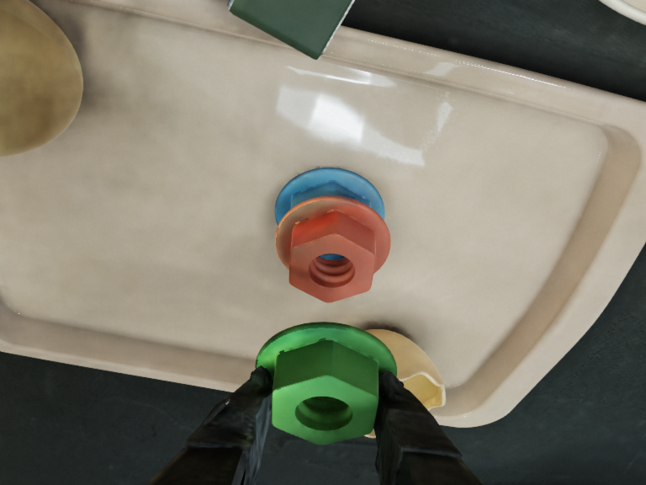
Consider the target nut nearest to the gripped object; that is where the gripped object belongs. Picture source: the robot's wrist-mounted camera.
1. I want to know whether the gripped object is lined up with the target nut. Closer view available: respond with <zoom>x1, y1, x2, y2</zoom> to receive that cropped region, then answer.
<zoom>150, 200, 400, 450</zoom>
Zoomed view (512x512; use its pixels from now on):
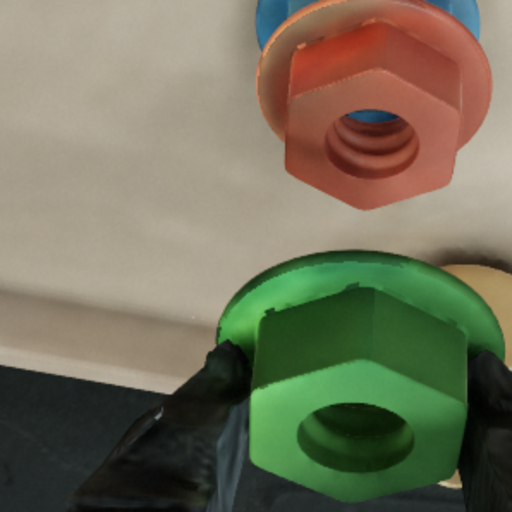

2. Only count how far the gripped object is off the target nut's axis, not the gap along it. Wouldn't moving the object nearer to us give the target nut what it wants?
Yes

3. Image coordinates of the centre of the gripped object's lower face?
[360, 344]

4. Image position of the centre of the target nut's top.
[371, 146]

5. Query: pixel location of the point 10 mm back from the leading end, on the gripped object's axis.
[356, 414]

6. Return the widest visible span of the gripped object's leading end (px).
288 px

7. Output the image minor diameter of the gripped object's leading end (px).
185 px

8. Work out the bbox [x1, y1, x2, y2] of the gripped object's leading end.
[217, 244, 504, 430]

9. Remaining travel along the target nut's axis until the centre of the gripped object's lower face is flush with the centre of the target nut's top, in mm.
32.3 mm

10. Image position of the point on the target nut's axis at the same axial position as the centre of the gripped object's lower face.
[363, 333]

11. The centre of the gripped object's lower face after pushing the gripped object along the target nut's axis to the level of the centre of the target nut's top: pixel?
[368, 157]
